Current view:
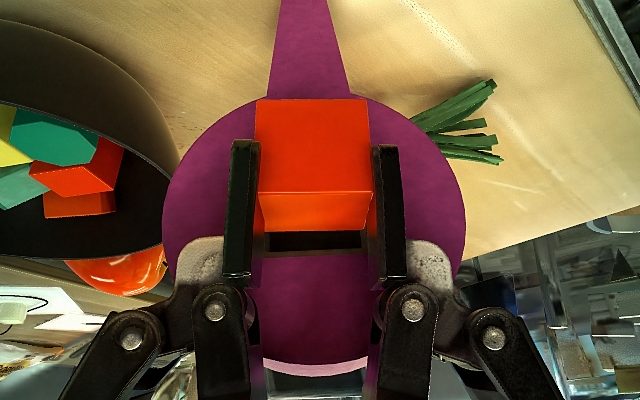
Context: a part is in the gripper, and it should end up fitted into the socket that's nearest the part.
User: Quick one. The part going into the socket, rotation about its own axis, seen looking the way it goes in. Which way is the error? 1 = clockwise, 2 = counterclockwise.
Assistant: 1
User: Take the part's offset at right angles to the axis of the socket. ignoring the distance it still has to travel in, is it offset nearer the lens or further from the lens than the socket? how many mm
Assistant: further from the lens, 1.9 mm
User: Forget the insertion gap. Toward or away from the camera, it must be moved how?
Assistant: Toward the camera
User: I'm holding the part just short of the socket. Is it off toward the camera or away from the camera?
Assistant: It's off away from the camera.
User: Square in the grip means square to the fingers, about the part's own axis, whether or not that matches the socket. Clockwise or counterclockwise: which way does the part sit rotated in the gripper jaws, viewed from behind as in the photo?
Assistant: Counterclockwise
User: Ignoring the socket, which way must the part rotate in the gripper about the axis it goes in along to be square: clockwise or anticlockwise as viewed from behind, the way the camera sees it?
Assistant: clockwise
